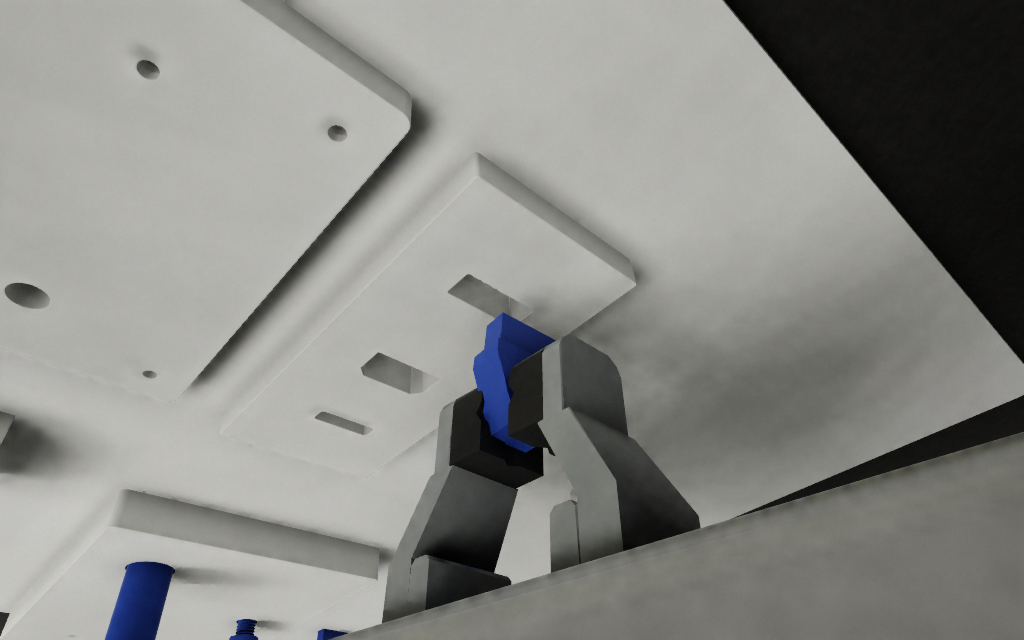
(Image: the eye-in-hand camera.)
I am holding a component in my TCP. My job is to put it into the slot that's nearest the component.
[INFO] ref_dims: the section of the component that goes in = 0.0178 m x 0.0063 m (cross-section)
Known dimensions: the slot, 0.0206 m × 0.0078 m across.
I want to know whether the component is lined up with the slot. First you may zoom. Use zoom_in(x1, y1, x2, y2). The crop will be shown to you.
zoom_in(410, 180, 650, 420)
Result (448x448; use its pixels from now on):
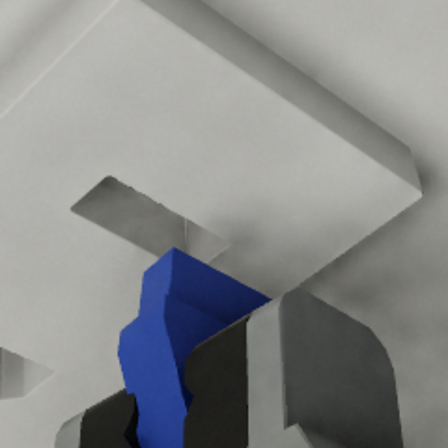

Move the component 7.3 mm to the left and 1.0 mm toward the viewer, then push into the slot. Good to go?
No. Tilt the component's back end 8° to the right, pivoting on its leading end. Twist it 6° clockwise, as seen from its back end. Then make that move, and slide it straight in.

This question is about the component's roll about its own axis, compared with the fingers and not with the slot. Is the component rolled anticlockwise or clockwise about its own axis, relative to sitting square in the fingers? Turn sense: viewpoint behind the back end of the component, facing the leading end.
Anticlockwise

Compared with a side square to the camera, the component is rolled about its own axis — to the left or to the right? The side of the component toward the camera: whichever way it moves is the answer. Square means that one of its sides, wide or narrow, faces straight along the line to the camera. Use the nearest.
Right

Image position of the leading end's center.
[217, 291]

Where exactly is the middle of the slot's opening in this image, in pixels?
[151, 227]

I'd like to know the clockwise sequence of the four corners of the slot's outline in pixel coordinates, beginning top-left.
[68, 210], [108, 175], [231, 244], [191, 275]

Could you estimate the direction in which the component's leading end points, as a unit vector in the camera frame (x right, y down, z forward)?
[0.06, -0.76, 0.65]

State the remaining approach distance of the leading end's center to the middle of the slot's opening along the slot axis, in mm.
10.6 mm

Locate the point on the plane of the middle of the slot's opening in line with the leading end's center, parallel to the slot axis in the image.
[209, 227]

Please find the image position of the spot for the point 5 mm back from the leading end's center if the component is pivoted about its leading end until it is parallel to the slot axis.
[221, 323]
